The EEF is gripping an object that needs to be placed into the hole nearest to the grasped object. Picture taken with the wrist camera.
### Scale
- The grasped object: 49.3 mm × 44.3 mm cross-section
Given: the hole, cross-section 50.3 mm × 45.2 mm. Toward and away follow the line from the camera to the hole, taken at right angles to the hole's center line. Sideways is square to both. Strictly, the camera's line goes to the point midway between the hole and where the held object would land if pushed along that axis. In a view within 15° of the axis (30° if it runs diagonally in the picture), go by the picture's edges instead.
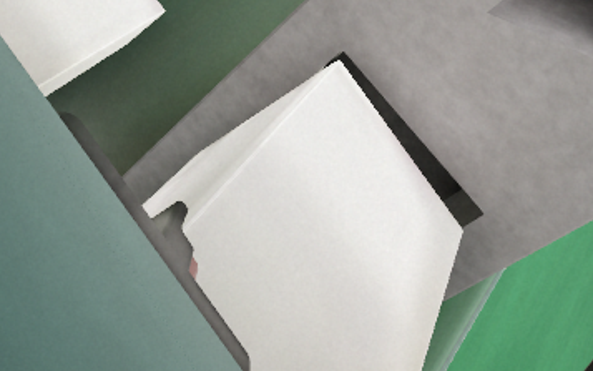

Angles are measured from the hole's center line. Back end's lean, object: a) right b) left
a
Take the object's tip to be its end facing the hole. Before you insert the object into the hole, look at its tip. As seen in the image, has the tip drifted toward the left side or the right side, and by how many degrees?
The left side, 5 degrees
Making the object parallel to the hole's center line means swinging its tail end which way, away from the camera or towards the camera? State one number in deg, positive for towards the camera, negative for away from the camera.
-14
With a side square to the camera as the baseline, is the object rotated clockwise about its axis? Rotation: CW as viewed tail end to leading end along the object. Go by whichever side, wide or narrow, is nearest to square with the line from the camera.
yes
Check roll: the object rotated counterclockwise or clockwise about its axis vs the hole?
clockwise
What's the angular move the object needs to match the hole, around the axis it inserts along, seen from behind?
7 degrees counterclockwise
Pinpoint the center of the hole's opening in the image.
[354, 175]
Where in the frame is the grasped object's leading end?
[328, 191]
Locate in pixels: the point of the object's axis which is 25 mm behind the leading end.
[293, 245]
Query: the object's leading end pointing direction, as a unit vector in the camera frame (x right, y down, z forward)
[0.19, -0.28, 0.94]
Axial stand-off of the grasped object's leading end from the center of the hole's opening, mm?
10 mm
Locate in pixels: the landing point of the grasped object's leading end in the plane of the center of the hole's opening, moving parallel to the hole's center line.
[348, 169]
